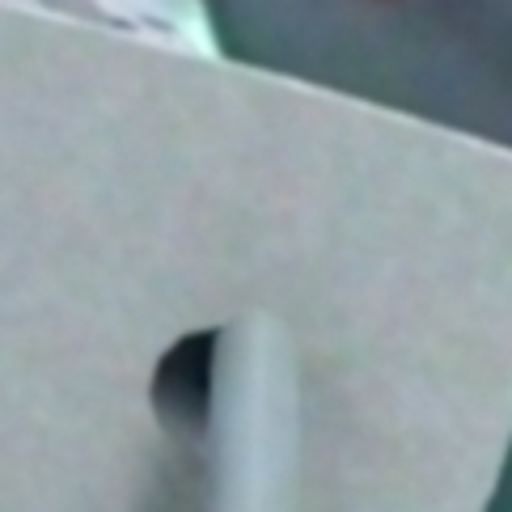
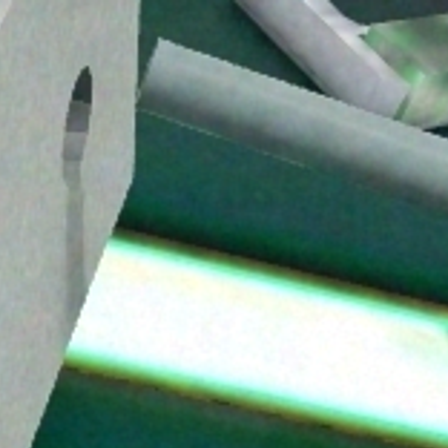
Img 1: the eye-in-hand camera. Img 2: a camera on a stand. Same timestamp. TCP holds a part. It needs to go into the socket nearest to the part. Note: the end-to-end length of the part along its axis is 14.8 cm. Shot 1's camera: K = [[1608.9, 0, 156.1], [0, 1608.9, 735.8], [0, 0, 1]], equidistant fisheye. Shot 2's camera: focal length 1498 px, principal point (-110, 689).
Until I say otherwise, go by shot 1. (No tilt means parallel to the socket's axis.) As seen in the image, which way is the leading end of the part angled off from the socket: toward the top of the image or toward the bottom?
top
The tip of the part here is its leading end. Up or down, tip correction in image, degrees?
Down 17.1°
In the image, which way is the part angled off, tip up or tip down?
Tip up
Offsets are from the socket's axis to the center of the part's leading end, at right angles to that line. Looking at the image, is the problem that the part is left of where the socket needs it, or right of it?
It's right of it.
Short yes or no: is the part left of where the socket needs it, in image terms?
No
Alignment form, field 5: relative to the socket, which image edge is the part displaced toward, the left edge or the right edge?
Right edge
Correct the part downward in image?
Yes
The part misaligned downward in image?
No
